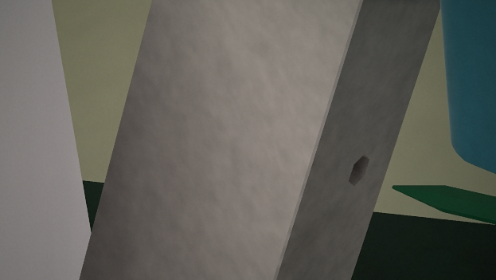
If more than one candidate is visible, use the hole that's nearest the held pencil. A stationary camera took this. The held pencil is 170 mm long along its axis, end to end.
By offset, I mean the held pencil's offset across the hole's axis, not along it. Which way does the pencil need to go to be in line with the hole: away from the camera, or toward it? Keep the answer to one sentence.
It needs to go toward the camera.

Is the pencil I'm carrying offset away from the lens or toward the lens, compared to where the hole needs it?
It's offset away from the lens.

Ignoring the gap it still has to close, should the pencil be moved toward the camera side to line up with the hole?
Yes

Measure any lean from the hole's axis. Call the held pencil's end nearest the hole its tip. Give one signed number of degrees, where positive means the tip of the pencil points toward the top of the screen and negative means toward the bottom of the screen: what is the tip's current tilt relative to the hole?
-11

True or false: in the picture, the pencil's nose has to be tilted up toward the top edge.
True

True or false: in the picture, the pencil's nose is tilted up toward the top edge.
False

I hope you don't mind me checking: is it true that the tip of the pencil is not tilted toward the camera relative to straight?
Yes

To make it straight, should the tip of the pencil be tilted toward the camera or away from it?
The tip should be tilted 16° toward the camera.

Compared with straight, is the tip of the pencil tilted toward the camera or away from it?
The tip is tilted 16° away from the camera.
